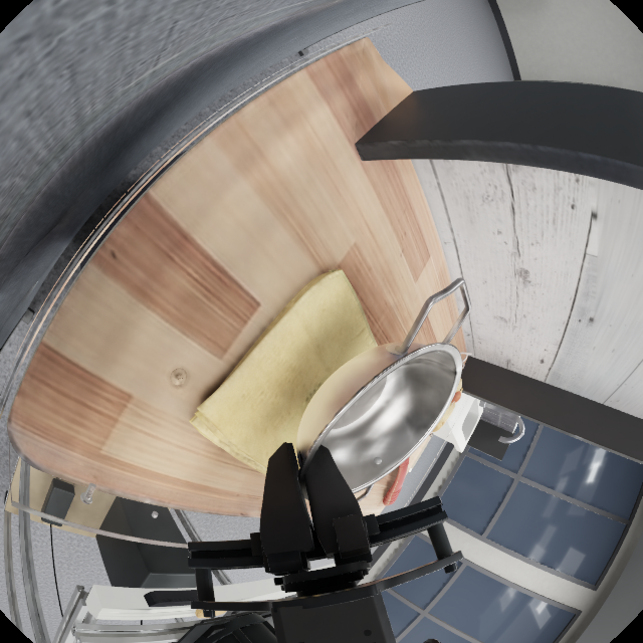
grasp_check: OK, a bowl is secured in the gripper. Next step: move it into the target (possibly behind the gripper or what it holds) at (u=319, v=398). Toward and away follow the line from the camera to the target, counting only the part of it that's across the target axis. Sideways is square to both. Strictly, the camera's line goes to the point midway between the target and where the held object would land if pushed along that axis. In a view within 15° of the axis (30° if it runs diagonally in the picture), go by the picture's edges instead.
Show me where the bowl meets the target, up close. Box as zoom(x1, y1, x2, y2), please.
zoom(60, 250, 450, 640)
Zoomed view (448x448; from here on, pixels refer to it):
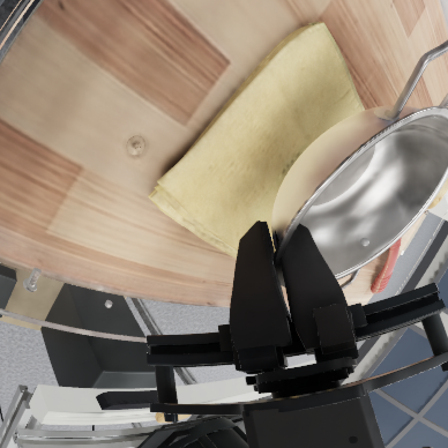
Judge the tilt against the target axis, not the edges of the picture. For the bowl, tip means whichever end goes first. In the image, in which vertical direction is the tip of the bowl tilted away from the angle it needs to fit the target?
Up
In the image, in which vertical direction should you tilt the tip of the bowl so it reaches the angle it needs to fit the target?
Down
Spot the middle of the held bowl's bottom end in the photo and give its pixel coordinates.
x=336, y=168
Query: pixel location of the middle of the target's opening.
x=297, y=170
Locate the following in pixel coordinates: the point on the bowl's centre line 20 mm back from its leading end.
x=364, y=197
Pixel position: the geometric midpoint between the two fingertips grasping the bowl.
x=273, y=232
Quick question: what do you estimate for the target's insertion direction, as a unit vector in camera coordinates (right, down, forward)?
[-0.68, -0.26, 0.68]
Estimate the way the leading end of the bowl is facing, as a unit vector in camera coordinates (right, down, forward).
[-0.53, -0.47, 0.71]
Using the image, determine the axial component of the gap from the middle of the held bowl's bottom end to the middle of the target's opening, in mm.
17.4 mm
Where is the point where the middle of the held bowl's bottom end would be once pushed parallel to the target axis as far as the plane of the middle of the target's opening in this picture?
x=309, y=152
